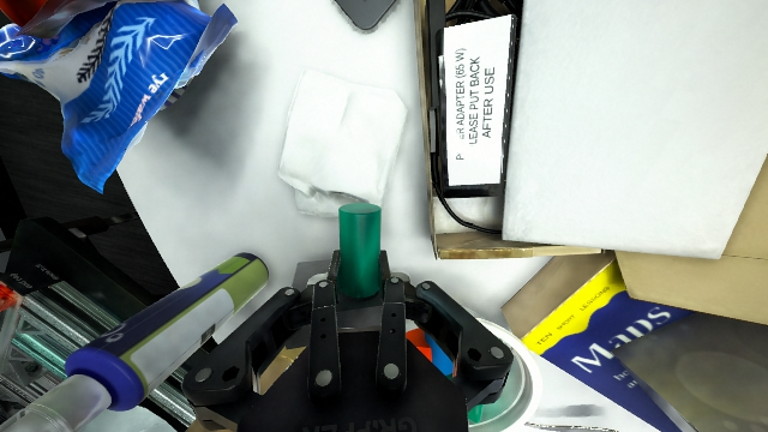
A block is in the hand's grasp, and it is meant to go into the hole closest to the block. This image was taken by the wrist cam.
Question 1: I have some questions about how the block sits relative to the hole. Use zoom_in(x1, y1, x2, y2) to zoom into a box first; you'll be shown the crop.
zoom_in(300, 200, 440, 340)
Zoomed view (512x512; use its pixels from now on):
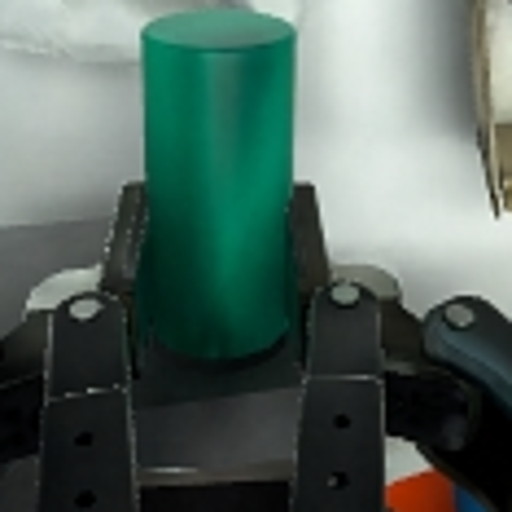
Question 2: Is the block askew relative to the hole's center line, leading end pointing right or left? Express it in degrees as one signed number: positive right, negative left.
0
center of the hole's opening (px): (220, 326)
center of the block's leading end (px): (220, 316)
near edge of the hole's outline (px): (221, 373)
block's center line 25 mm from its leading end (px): (220, 214)
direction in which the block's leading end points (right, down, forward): [-0.02, 0.96, 0.29]
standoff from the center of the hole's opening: 2 mm
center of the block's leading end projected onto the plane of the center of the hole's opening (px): (220, 326)
